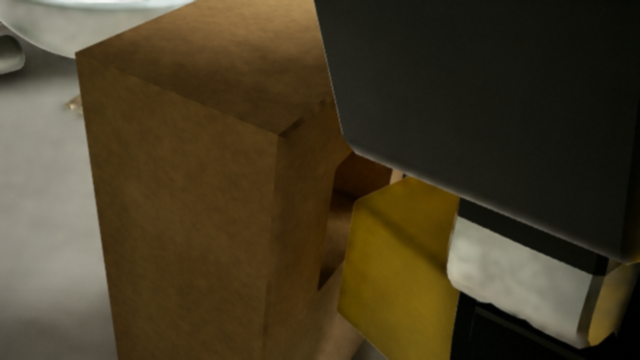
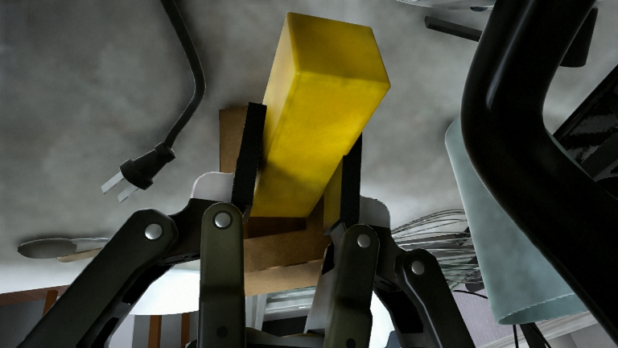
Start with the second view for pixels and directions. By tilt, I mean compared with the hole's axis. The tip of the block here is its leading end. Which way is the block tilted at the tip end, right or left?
Left
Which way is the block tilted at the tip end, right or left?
Left
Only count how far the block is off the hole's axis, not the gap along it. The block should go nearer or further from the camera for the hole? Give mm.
Nearer, 1.2 mm.
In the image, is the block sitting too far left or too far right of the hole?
Right
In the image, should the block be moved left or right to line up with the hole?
Left
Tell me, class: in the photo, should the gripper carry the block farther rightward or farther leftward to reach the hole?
It should carry it farther leftward.
